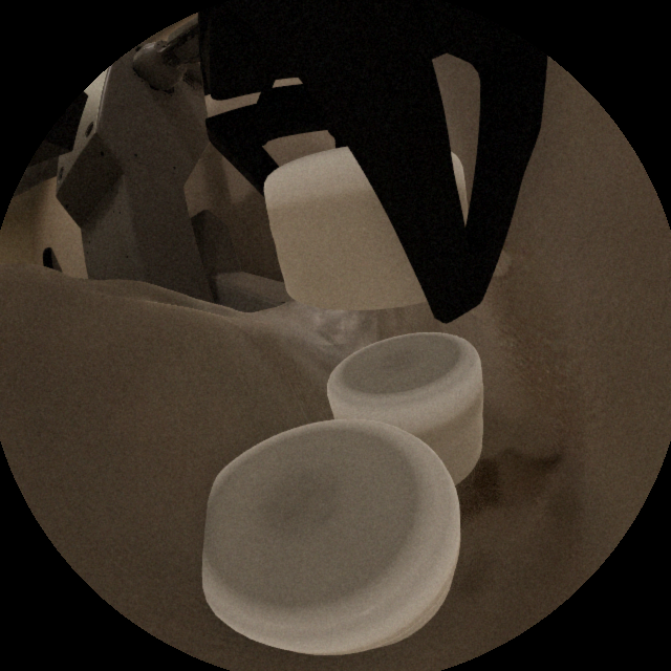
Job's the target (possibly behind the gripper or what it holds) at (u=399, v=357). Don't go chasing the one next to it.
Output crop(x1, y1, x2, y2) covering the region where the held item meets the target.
crop(170, 100, 570, 500)
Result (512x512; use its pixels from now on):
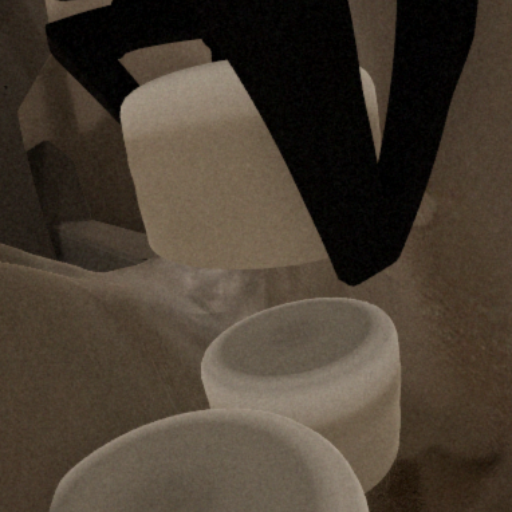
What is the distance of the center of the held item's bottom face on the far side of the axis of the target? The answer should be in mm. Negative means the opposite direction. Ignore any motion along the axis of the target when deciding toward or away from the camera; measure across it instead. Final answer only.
-0.8
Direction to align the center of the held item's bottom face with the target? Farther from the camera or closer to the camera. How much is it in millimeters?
Farther, 0.8 mm
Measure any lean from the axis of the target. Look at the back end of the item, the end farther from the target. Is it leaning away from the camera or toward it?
Toward it
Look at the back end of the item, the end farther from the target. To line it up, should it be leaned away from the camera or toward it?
Away
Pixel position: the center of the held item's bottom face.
(262, 214)
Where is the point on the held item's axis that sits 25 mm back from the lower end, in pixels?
(248, 107)
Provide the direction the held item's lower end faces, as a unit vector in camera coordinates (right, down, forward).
[0.17, 0.83, 0.54]
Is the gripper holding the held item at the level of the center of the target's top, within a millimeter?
No
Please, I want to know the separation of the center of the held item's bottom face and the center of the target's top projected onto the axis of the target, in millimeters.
30.1 mm
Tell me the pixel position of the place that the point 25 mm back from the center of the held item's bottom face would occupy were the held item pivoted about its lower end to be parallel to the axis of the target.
(230, 115)
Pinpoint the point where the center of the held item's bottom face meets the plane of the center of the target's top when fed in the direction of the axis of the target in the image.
(292, 331)
